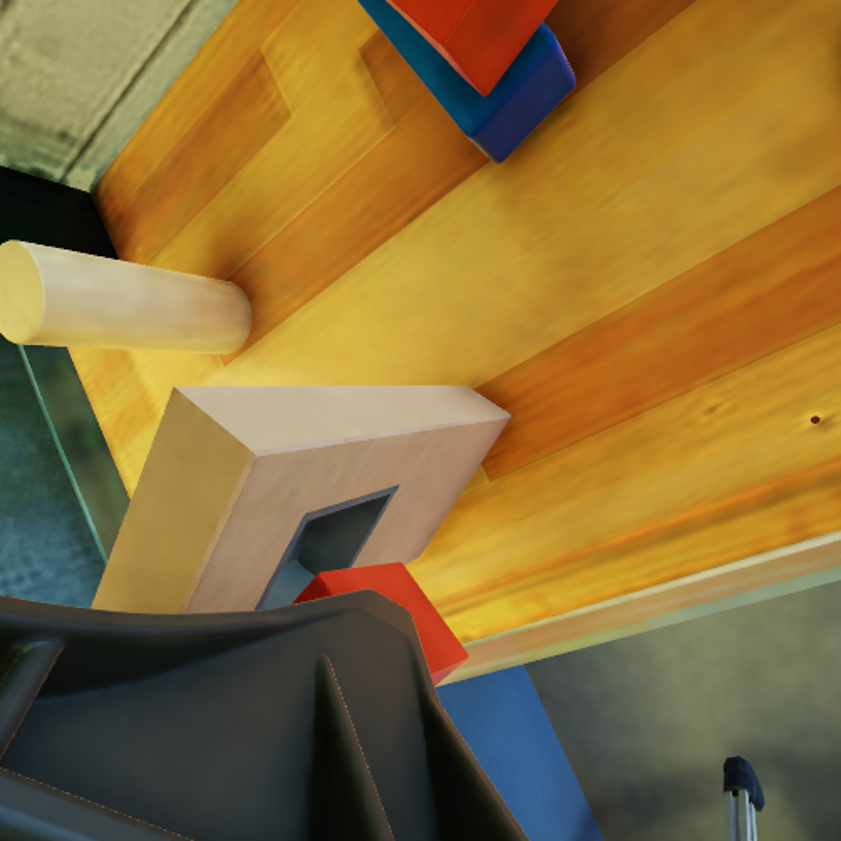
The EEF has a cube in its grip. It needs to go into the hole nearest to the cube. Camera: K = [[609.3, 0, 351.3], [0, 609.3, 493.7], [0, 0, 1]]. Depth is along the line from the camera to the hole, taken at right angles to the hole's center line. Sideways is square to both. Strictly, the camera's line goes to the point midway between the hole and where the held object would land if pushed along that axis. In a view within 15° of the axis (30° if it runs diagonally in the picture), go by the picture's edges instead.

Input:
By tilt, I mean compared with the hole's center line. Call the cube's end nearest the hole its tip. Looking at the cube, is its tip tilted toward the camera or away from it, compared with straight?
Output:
away

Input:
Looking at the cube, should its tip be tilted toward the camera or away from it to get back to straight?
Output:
toward

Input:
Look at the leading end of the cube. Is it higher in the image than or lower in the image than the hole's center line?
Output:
lower

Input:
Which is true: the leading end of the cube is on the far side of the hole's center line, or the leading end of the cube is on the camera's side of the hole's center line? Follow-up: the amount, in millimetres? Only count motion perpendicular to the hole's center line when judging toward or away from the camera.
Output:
far side, 6 mm

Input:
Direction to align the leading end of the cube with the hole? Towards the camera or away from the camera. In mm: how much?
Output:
towards, 6 mm

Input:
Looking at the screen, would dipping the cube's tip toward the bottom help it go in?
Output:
Yes

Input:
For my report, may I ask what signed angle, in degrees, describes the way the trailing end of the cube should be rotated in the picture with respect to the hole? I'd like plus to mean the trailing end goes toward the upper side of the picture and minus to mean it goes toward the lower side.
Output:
+14.4°

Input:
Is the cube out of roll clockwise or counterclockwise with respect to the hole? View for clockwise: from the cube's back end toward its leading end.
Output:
clockwise
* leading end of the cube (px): [327, 603]
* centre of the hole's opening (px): [322, 562]
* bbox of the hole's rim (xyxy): [243, 493, 391, 640]
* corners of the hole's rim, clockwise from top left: [307, 520], [391, 493], [332, 592], [243, 640]
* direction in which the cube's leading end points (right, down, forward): [-0.54, -0.73, 0.42]
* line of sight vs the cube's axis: 71.9°
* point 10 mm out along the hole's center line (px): [353, 590]
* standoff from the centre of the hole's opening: 6 mm
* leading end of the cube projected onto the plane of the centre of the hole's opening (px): [310, 587]
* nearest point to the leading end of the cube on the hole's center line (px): [340, 578]
